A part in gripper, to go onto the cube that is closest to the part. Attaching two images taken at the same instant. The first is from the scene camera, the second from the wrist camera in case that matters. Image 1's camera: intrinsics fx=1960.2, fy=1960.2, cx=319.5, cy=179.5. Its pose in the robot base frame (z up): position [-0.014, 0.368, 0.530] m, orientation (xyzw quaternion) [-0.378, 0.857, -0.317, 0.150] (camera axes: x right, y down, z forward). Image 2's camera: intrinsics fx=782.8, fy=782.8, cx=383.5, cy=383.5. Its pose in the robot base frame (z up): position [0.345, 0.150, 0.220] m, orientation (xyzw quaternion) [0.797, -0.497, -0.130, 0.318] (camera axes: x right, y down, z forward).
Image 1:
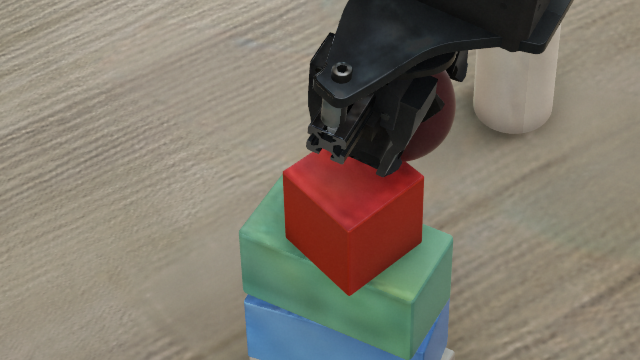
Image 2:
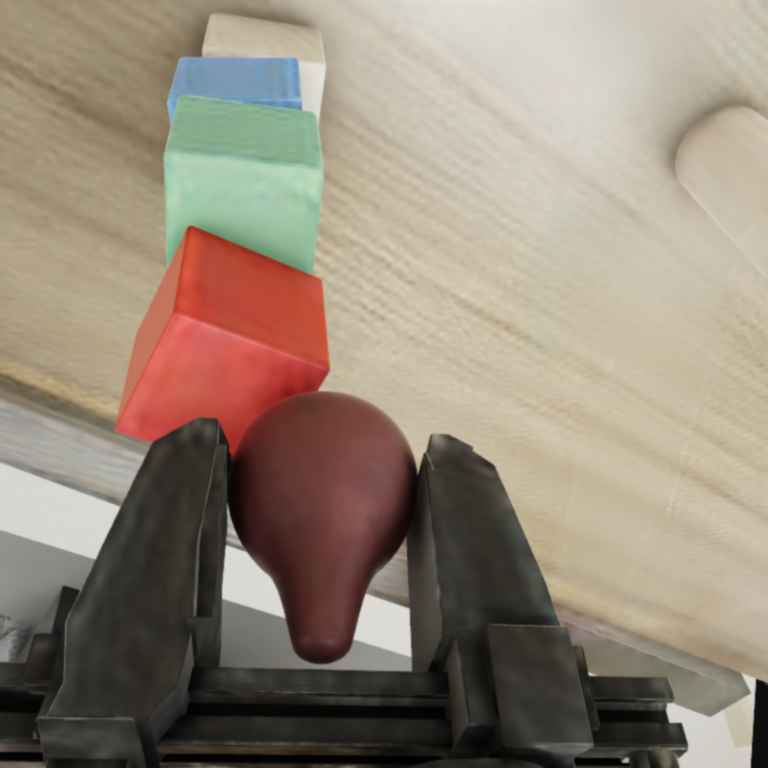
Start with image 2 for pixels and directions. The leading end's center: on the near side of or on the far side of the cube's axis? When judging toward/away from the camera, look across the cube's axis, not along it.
far side
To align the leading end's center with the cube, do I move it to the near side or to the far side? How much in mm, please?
near side, 6 mm
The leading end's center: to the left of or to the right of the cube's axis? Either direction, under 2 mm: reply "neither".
right
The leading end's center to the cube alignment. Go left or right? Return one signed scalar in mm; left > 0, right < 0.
18
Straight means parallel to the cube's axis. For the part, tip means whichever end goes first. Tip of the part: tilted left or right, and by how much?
Right by 3.1°
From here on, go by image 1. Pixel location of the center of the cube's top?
(352, 174)
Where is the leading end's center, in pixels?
(397, 124)
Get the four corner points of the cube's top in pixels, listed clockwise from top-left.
(277, 173), (355, 120), (426, 176), (348, 232)
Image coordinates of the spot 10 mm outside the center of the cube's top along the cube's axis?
(351, 151)
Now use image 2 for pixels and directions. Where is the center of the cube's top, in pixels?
(222, 400)
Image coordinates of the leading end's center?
(323, 448)
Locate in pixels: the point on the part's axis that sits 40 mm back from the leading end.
(322, 651)
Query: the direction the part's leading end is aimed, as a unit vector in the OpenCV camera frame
[-0.05, -0.65, 0.76]
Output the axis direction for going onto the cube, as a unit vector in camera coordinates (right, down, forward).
[-0.11, -0.64, 0.76]
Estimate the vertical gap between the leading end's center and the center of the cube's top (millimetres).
6 mm
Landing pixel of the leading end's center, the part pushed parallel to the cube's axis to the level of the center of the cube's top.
(321, 425)
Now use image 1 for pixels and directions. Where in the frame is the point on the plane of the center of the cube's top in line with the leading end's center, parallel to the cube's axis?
(397, 138)
